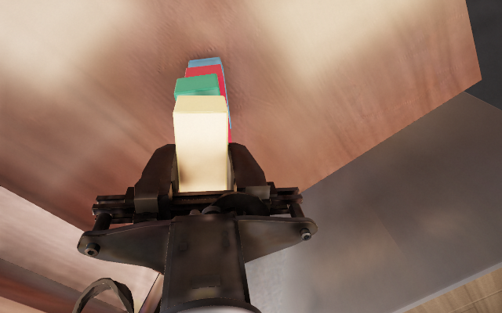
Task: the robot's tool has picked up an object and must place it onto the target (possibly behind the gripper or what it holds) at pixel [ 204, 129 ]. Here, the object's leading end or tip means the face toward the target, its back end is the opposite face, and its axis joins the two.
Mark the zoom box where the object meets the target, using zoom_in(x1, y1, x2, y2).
zoom_in(110, 50, 270, 210)
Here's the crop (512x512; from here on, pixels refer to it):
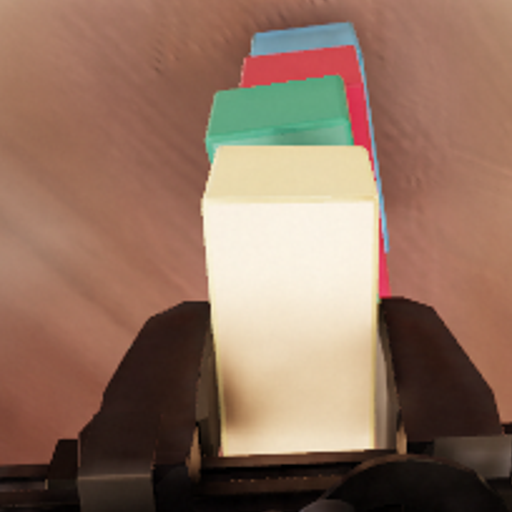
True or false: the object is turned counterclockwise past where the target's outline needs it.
False
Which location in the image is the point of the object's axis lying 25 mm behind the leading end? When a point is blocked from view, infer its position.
(298, 349)
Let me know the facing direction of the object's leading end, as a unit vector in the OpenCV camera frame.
[-0.16, -0.48, 0.86]
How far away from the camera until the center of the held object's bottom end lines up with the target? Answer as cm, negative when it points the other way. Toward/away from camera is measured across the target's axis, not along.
0.06
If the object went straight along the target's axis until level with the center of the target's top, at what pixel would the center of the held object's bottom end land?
(295, 253)
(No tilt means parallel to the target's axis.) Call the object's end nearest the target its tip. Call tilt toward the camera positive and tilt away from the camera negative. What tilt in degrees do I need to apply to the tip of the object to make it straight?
+6°
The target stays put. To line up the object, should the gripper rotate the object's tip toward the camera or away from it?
Rotate the tip 6° toward the camera.
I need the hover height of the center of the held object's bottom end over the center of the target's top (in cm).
1.53 cm
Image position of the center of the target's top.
(303, 256)
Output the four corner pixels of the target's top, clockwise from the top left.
(201, 138), (351, 116), (389, 354), (263, 375)
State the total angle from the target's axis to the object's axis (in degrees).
6 degrees
